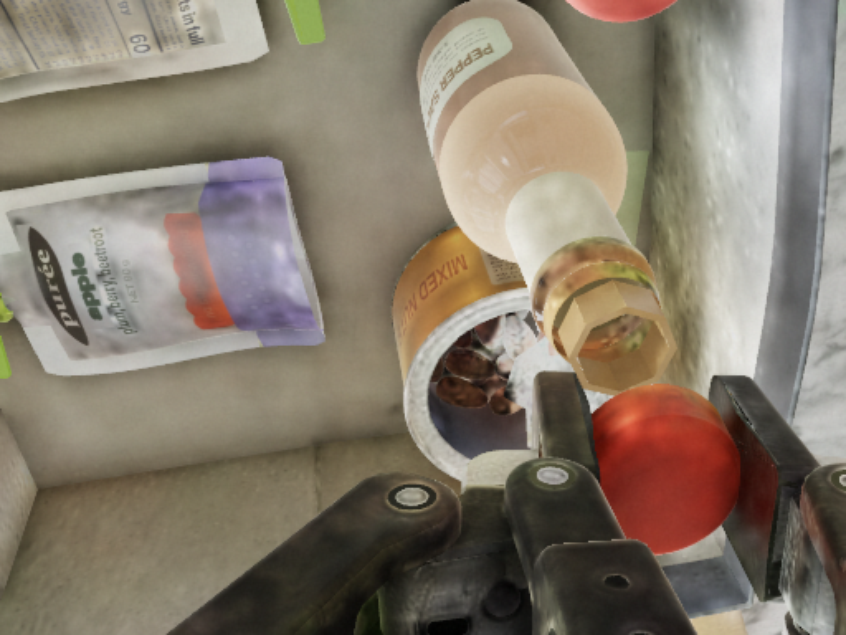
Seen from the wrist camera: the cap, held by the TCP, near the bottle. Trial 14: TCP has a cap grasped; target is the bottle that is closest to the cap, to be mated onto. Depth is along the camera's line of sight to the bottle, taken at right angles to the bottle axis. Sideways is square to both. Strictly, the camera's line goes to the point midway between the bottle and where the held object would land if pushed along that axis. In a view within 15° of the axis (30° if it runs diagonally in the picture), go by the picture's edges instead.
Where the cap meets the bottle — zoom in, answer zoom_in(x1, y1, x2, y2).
zoom_in(450, 240, 770, 560)
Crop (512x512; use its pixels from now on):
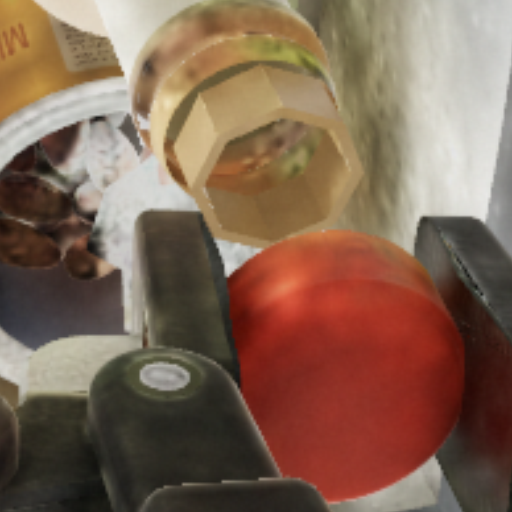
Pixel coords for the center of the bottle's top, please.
(278, 180)
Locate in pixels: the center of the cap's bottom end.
(317, 337)
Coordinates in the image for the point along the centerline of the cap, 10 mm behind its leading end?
(339, 381)
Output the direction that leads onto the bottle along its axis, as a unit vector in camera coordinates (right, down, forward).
[-0.10, -0.53, 0.84]
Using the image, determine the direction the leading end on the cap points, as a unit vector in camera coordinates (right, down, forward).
[0.01, -0.31, 0.95]
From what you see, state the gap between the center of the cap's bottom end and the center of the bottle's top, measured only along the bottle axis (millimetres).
28 mm
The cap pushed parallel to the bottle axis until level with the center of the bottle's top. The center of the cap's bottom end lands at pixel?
(248, 185)
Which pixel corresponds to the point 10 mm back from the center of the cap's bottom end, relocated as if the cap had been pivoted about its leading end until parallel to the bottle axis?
(347, 402)
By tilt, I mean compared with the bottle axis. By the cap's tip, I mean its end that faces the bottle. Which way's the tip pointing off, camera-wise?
Away from the camera.
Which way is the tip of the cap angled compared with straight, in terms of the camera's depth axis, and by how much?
Away from the camera, 16°
